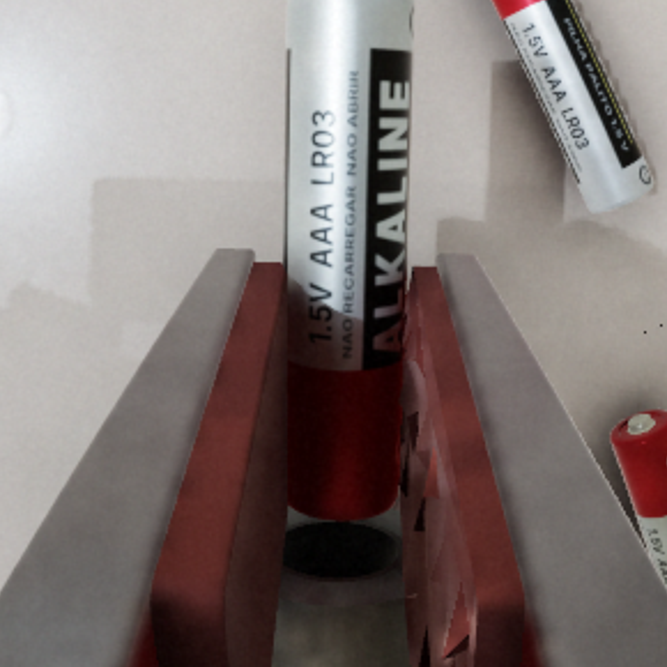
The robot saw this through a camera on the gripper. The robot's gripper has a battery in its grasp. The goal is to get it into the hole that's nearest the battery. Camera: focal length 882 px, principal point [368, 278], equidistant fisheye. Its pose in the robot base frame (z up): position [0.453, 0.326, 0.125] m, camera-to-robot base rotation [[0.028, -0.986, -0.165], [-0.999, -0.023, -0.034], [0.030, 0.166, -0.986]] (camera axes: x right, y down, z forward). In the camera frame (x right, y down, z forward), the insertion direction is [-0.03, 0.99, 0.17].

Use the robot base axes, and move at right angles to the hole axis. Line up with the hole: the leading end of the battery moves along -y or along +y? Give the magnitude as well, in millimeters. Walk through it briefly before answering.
Move right ≈ -0.3 mm, along [0.00, -1.00, 0.01]
Move farther from the camera ≈ -2.2 mm, along [0.00, -0.01, -1.00]
y: -0.3 × -1.0 + -2.2 × -0.01 = 0.3 mm
Answer: +y, 0.3 mm
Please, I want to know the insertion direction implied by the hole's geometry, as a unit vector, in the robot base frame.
[-1.00, 0.00, 0.00]
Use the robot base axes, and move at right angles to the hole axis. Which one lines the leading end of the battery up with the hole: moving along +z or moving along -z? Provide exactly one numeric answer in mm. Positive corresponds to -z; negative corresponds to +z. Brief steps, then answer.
Move right ≈ -0.3 mm, along [0.00, -1.00, 0.01]
Move farther from the camera ≈ -2.2 mm, along [0.00, -0.01, -1.00]
z: -0.3 × 0.01 + -2.2 × -1.0 = 2.2 mm
Answer: -2.2
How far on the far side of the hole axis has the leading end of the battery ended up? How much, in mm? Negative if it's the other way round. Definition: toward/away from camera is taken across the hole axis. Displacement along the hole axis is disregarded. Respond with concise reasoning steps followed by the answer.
Leading end at [340, 508], hole at [336, 548]
Gap along the axis ≈ 2.9 mm
Pushed straight in, it lands at [340, 537]
Its miss has a component of 10.9 px farther from the camera
Scale that way ≈ 4.99 px/mm
Offset = 10.9 / 4.99 = 2.2 mm
Answer: 2.2
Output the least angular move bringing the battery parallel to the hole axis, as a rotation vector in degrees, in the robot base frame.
[0, 2, 0]
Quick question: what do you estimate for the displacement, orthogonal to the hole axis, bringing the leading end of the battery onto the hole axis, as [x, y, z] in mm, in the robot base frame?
[0.0, 0.3, 2.2]
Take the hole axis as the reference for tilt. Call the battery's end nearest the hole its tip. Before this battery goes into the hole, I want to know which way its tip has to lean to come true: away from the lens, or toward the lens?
Toward the lens
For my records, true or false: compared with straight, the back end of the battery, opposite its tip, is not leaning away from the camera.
True
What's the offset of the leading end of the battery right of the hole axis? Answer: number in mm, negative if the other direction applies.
0.3
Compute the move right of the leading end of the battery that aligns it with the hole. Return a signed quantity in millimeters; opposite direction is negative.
-0.3
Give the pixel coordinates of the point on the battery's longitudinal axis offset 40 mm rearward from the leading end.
[349, 43]
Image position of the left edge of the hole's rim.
[273, 546]
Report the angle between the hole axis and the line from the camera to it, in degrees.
63°
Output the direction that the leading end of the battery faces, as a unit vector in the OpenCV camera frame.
[-0.02, 0.98, 0.20]
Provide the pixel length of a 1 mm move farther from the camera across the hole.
5.1
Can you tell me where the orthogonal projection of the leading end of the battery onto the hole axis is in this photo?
[336, 518]
